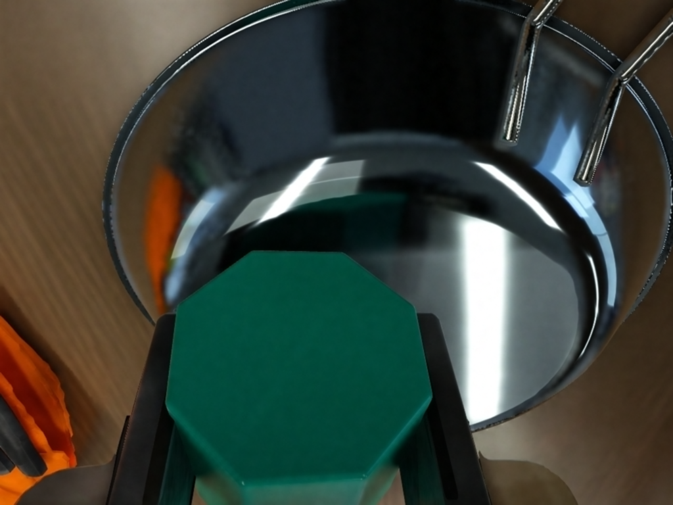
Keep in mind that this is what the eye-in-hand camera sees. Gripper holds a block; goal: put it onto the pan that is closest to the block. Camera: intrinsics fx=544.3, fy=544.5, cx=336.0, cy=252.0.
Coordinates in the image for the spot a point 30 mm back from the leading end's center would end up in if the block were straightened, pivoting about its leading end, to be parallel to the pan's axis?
[277, 464]
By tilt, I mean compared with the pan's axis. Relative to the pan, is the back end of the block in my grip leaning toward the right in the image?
Yes
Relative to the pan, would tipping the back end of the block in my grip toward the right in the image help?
No
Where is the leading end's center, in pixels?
[295, 315]
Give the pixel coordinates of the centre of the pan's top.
[381, 348]
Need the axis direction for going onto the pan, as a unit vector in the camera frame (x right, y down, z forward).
[0.04, -0.69, 0.73]
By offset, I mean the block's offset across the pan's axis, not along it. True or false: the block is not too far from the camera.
True
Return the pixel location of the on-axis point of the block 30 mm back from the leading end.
[293, 472]
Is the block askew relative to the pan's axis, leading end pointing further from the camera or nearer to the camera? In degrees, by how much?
nearer, 6.2°
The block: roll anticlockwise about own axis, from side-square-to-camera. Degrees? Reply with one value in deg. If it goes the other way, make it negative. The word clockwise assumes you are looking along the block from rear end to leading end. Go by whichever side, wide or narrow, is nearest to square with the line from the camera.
-0.8
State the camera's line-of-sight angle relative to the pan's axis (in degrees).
53.4°
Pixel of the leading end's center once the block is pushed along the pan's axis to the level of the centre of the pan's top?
[297, 299]
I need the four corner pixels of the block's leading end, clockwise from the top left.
[243, 248], [352, 250], [334, 365], [252, 365]
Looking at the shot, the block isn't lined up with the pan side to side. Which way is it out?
Left
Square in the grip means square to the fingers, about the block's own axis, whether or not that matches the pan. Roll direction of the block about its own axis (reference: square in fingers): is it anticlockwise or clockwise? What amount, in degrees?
clockwise, 0.3°
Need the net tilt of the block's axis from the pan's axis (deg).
7.7°
